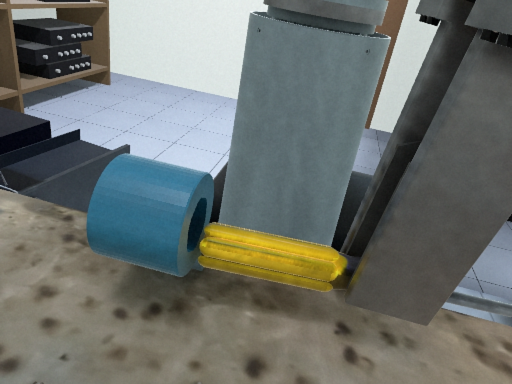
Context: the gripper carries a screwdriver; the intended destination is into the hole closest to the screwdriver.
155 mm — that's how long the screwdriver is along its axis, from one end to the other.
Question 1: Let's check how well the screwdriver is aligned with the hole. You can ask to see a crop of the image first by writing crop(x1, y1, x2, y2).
crop(110, 130, 360, 380)
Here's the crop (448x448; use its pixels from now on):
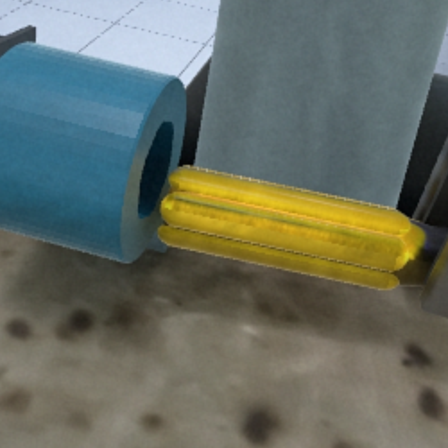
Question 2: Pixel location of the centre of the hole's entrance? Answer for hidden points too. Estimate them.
(156, 169)
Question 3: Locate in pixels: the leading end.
(165, 201)
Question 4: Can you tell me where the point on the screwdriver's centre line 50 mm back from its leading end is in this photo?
(403, 252)
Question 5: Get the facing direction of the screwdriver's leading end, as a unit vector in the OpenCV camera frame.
[-0.98, -0.21, 0.00]
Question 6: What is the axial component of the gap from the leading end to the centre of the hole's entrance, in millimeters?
1.5 mm
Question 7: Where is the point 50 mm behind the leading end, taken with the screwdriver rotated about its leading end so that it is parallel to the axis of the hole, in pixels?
(406, 263)
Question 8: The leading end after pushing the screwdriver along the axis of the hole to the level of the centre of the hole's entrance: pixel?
(158, 200)
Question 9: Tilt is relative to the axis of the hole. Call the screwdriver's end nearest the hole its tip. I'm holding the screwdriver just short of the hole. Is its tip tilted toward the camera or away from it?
Toward the camera.
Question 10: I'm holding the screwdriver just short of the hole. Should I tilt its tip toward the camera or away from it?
Away from the camera.
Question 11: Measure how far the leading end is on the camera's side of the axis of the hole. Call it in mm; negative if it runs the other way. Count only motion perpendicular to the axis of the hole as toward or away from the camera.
-8.6
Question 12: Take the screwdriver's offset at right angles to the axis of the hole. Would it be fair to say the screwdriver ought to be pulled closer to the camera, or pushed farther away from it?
pulled
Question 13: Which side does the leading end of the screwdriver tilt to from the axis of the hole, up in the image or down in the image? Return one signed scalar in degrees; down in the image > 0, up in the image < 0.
2
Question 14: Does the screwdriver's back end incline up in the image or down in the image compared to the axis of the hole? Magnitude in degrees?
Up, 2°
